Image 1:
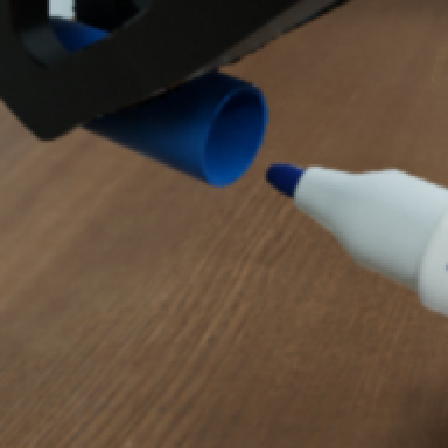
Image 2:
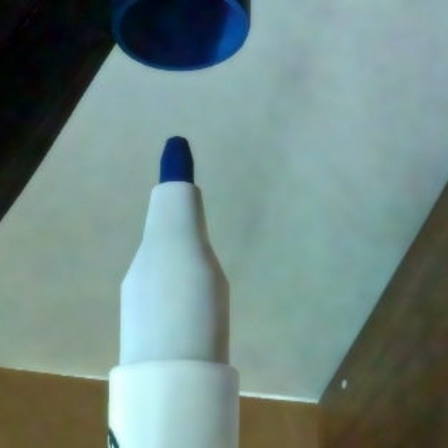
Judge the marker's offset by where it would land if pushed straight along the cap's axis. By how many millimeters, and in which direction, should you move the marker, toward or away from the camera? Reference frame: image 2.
4.7 mm toward the camera
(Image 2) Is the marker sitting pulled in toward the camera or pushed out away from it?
Pushed out away from the camera, 4.7 mm.
